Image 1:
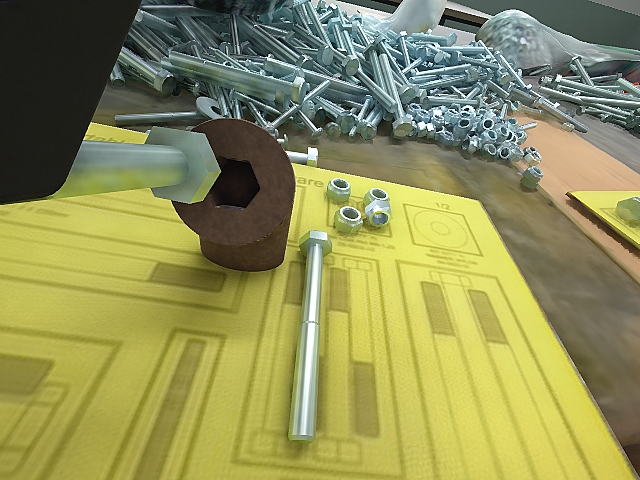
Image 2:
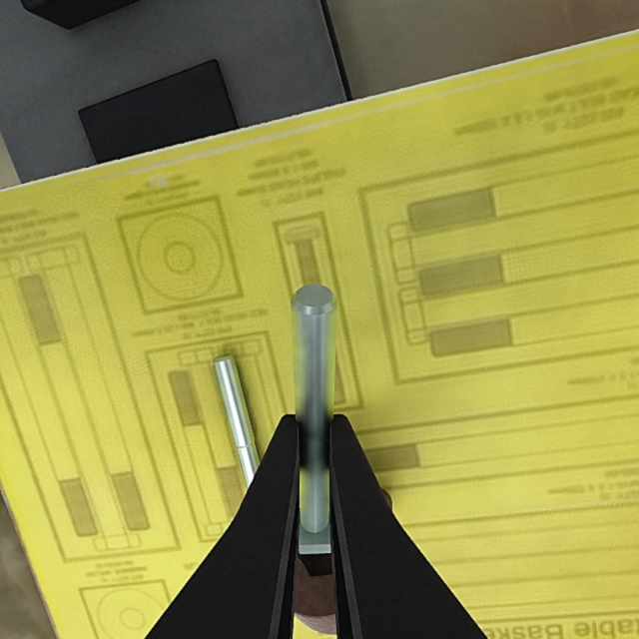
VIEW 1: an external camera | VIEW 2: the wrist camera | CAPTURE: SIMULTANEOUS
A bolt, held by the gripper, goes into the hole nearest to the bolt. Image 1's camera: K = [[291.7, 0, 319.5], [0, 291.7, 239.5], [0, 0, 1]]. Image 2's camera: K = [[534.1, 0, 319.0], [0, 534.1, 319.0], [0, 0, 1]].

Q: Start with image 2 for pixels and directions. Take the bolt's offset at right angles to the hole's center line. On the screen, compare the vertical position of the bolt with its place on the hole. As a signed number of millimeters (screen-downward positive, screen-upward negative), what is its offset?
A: +3 mm
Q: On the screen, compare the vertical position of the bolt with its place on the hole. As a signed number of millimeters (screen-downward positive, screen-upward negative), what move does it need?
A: -3 mm
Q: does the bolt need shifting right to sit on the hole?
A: no
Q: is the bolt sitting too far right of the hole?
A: yes
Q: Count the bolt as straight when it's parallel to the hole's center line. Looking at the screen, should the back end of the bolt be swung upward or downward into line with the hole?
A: downward
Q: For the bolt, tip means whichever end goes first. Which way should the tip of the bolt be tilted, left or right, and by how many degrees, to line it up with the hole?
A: Right, 14 degrees
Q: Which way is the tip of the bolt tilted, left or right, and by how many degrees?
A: Left, 14 degrees
